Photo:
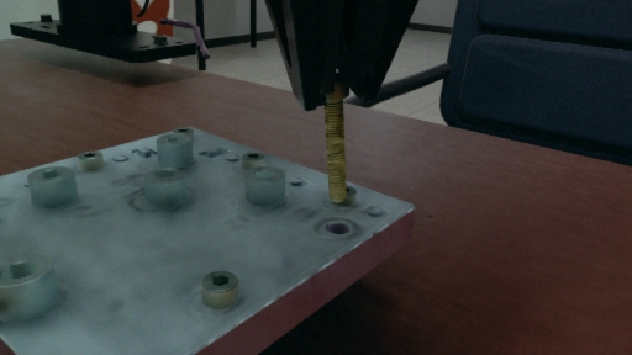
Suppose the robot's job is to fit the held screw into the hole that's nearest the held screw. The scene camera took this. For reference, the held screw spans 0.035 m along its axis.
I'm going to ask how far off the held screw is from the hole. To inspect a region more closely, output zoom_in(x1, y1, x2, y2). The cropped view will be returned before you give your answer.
zoom_in(240, 70, 450, 280)
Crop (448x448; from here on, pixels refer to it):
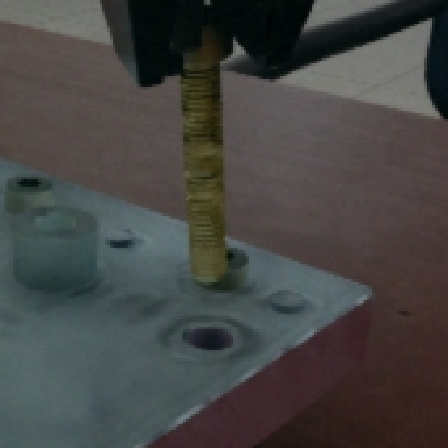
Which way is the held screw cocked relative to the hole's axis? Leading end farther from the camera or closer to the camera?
farther
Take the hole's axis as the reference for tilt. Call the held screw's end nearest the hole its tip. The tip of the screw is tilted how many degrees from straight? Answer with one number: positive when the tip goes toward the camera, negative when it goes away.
-5°
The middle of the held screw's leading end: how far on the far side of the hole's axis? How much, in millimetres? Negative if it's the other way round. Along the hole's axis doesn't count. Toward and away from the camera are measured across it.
-0.6
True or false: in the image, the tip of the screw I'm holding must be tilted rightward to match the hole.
False
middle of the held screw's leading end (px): (209, 276)
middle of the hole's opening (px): (209, 337)
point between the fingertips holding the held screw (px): (201, 49)
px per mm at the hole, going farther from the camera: 3.6
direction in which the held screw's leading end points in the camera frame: [0.06, 0.88, 0.47]
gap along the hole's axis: 9.2 mm
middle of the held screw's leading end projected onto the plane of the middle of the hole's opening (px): (205, 338)
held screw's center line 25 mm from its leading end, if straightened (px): (221, 88)
